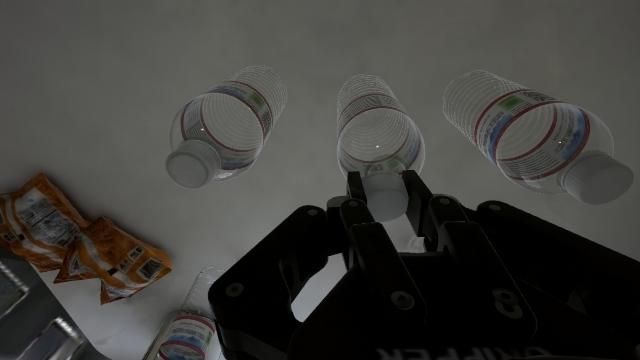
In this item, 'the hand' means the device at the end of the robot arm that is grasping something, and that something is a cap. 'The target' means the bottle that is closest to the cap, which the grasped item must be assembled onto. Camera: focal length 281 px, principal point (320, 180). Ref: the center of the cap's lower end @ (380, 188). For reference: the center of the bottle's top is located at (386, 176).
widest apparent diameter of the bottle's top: 48 px
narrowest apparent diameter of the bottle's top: 39 px
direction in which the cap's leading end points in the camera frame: [0.00, -0.64, 0.77]
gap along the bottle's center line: 16.3 mm
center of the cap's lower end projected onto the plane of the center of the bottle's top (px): (376, 175)
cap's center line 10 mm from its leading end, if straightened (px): (382, 198)

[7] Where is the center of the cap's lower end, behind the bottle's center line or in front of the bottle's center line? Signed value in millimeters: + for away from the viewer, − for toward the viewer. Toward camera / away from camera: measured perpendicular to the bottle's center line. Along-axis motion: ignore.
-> -2.8

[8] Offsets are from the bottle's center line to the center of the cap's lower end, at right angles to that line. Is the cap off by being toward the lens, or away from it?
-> Toward the lens, 2.8 mm.

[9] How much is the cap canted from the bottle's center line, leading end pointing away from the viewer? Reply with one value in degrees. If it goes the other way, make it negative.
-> -10

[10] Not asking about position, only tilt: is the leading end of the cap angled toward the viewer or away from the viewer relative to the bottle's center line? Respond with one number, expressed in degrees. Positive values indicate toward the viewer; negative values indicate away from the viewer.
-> 10

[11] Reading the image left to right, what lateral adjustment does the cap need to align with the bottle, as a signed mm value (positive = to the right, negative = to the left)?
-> +6.0 mm

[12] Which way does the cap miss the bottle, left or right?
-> left
